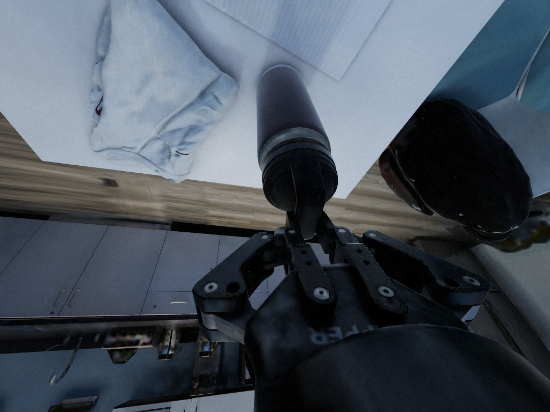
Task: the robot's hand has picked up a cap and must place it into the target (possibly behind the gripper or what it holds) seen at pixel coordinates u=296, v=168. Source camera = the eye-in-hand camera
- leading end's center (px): [296, 168]
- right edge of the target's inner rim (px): [328, 161]
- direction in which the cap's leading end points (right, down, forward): [-0.04, -0.78, 0.63]
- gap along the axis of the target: 2 mm
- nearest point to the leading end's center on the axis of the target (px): [296, 169]
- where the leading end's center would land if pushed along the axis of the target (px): [296, 167]
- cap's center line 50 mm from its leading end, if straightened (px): [304, 203]
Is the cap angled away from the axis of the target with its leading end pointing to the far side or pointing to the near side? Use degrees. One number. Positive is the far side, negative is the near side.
+1
